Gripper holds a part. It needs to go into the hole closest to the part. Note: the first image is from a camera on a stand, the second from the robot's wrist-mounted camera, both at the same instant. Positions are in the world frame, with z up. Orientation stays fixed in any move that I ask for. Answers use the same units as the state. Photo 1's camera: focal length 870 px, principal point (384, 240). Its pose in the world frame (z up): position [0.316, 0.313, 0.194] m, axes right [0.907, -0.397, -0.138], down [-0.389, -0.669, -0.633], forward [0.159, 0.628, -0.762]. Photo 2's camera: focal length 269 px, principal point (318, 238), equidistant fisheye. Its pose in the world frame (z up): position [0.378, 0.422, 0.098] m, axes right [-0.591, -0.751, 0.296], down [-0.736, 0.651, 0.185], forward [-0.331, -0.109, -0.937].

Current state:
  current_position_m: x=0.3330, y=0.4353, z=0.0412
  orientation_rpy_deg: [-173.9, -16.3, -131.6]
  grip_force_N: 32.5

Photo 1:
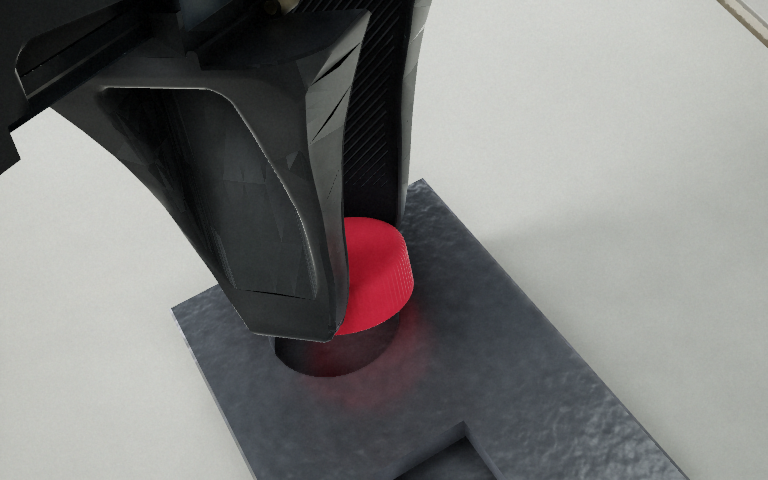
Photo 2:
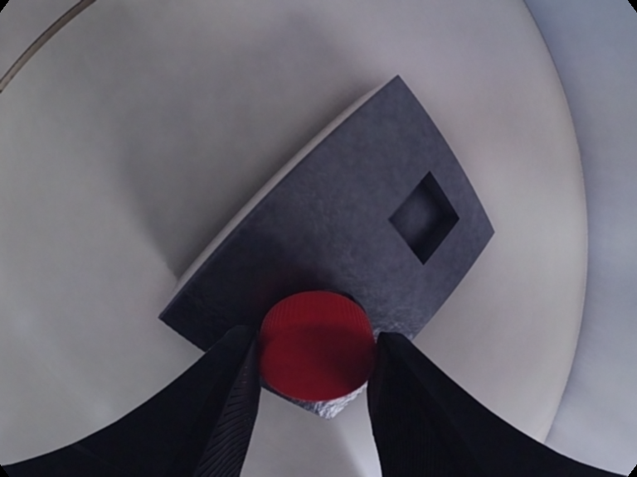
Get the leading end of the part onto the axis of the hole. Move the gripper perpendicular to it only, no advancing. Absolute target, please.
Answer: x=0.3278, y=0.4348, z=0.0412
